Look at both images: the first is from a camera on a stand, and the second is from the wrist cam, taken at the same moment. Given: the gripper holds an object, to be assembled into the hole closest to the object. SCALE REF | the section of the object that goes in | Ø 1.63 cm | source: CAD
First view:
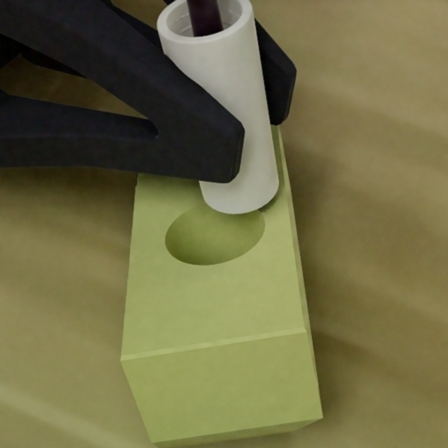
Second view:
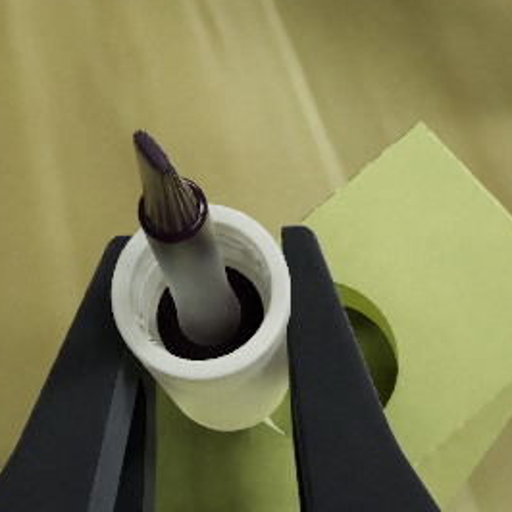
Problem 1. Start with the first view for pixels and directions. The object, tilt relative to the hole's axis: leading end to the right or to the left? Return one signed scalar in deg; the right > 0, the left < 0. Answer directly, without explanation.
0

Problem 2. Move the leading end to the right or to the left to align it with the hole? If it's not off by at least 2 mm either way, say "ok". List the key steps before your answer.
Leading end at [240, 188], hole at [214, 231]
Gap along the axis ≈ 2.8 mm
Pushed straight in, it lands at [243, 198]
Its miss has a component of 35.1 px to the right
Scale that way ≈ 4.93 px/mm
Offset = 35.1 / 4.93 = 7.1 mm
So: left

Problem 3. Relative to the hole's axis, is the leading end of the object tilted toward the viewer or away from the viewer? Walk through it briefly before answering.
Leading end at [240, 188]
30 mm back along its center line: [214, 66]
If it were straight, that would be at [211, 58]
The difference has a component of 7.8 px toward the viewer
At about 2.54 px/mm, that's 7.8 / 2.54 = 3.1 mm
Its rear end leans asin(3.1 / 30) = 6° that way, so its leading end points away from the viewer
So: away

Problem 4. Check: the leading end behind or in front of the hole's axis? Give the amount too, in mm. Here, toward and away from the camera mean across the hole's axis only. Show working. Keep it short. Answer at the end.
Leading end at [240, 188], hole at [214, 231]
Gap along the axis ≈ 2.8 mm
Pushed straight in, it lands at [243, 198]
Its miss has a component of 25.0 px away from the viewer
Scale that way ≈ 2.94 px/mm
Offset = 25.0 / 2.94 = 8.5 mm
So: behind, 8.5 mm
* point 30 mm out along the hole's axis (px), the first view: [181, 102]
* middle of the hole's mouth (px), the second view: [317, 359]
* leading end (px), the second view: [228, 367]
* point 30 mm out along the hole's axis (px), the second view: [299, 328]
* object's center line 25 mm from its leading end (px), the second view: [213, 324]
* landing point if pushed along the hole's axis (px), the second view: [231, 369]
